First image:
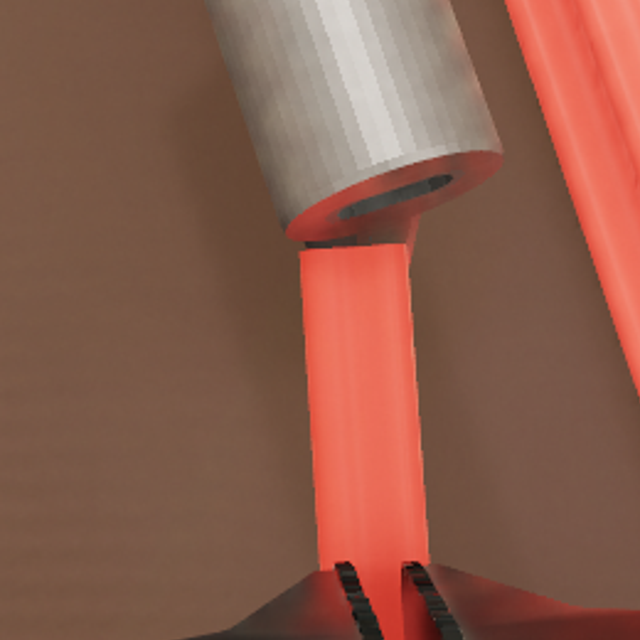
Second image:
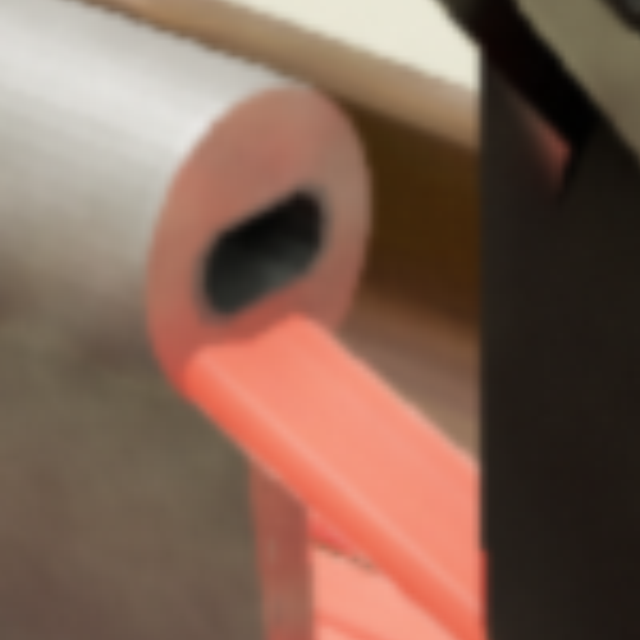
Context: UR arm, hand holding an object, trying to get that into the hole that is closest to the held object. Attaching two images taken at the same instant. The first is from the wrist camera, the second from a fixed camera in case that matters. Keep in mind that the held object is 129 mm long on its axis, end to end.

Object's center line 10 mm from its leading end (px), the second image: (401, 494)
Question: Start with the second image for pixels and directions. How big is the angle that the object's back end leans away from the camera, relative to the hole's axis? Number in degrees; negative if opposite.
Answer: -6
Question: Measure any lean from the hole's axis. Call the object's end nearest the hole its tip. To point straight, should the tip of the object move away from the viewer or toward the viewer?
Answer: toward
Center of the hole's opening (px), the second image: (265, 253)
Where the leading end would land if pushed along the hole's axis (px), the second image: (220, 345)
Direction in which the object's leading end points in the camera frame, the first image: [-0.07, -0.97, 0.22]
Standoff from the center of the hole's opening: 1.6 mm
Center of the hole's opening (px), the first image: (394, 196)
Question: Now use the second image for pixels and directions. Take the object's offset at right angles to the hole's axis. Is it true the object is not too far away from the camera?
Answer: Yes
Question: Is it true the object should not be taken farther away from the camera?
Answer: No
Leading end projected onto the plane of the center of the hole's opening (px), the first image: (344, 224)
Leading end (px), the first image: (353, 248)
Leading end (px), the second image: (250, 357)
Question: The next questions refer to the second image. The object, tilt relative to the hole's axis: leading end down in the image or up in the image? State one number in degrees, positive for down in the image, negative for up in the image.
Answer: -16
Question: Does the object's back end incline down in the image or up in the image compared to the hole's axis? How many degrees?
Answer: Down, 16°
